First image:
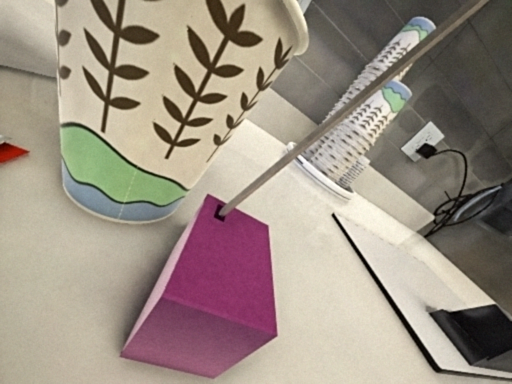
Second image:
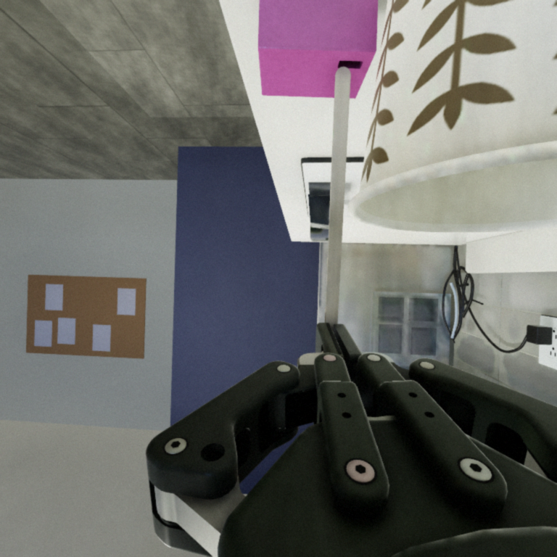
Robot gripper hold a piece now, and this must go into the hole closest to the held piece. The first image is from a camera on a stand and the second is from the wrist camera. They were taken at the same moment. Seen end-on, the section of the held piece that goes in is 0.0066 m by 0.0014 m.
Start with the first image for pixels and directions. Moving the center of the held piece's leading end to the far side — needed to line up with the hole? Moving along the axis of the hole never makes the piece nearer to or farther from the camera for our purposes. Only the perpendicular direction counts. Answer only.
Yes
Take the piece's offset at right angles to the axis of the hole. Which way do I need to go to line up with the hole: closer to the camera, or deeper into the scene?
Deeper into the scene.
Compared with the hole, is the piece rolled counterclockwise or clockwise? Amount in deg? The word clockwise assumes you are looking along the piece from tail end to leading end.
2 deg clockwise
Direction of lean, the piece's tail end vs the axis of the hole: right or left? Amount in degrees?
13 deg right
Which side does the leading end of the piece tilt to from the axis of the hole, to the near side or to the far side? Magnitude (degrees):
4 deg to the near side
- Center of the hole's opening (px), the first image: x=220, y=212
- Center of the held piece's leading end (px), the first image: x=220, y=214
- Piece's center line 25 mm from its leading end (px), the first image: x=265, y=176
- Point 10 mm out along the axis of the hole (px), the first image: x=232, y=196
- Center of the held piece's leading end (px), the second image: x=343, y=67
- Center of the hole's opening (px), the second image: x=350, y=64
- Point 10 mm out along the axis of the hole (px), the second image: x=349, y=87
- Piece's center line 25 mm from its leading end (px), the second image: x=340, y=129
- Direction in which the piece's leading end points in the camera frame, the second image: [0.01, -0.97, -0.25]
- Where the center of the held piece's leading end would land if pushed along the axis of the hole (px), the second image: x=343, y=63
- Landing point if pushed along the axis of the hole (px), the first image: x=218, y=216
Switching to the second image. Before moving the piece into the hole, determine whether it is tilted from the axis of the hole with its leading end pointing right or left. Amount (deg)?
1 deg right
